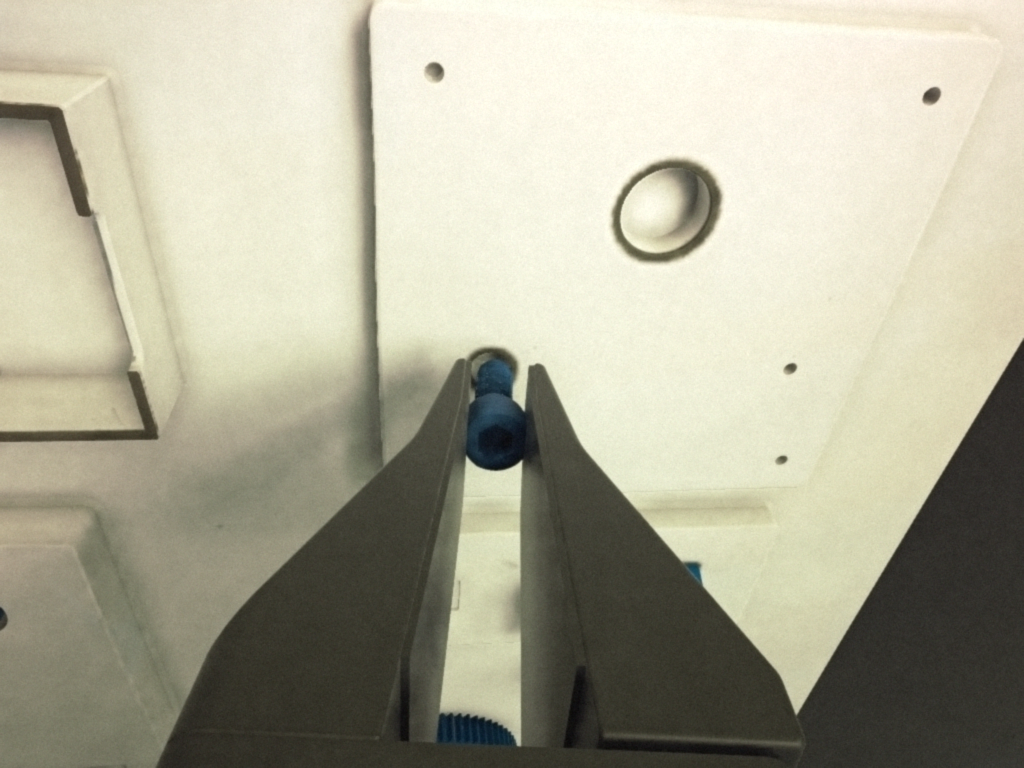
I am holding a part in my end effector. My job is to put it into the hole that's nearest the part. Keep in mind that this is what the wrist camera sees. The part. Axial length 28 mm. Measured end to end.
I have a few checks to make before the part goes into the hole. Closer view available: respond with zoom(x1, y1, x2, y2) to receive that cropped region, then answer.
zoom(400, 300, 610, 510)
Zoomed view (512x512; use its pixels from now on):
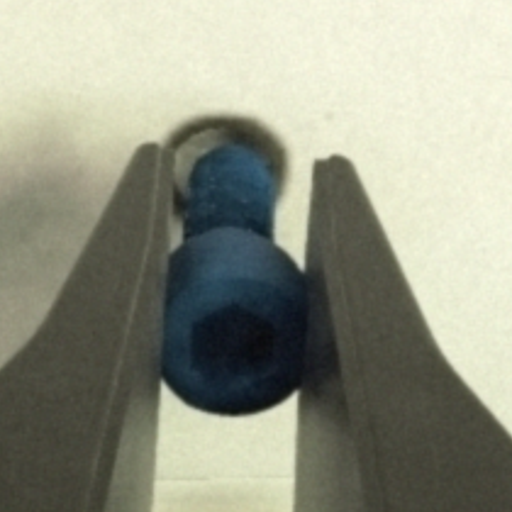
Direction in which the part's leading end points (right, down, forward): [-0.02, -0.46, 0.89]
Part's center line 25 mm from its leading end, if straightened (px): [260, 375]
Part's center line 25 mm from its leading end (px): [232, 330]
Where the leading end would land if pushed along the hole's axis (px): [229, 175]
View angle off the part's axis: 27°

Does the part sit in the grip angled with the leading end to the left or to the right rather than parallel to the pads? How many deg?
Left, 1°
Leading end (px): [231, 185]

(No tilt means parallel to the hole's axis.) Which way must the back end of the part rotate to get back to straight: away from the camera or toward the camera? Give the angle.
Away from the camera, 11°
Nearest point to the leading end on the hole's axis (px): [223, 182]

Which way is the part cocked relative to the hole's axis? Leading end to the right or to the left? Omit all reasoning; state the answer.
Right

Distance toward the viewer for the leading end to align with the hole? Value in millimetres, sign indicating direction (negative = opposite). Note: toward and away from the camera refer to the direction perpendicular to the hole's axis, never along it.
0.4
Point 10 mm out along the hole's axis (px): [231, 241]
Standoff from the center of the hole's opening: 1.6 mm
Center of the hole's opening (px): [221, 172]
